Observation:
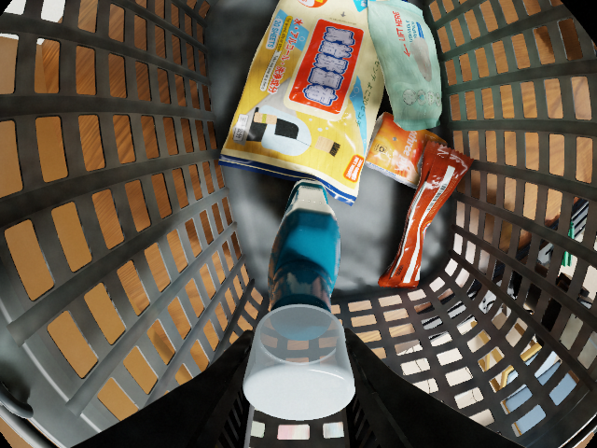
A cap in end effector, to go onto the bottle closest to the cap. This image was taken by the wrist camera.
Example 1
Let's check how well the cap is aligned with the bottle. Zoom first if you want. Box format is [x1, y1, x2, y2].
[200, 250, 390, 440]
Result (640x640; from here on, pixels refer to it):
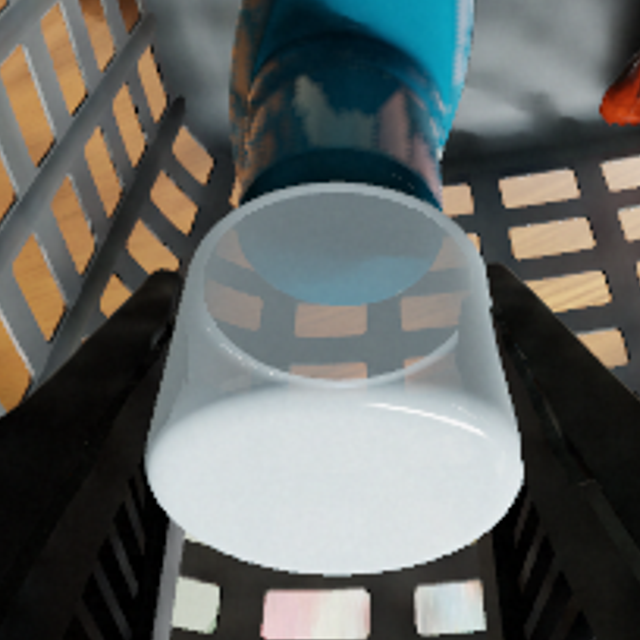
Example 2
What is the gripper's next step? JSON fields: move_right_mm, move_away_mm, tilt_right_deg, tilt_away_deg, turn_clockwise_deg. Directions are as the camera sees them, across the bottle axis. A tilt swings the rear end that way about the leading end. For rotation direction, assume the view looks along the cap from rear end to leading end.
{"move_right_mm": 0.0, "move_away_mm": 1.5, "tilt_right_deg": -1, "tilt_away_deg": 0, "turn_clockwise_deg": 0}
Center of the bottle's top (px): (339, 239)
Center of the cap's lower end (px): (337, 296)
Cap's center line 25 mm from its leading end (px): (334, 483)
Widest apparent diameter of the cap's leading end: 300 px
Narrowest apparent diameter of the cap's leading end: 209 px
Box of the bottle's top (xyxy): [235, 154, 444, 311]
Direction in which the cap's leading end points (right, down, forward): [0.02, -0.32, 0.95]
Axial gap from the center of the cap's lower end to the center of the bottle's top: 11.7 mm
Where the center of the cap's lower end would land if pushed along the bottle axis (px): (340, 229)
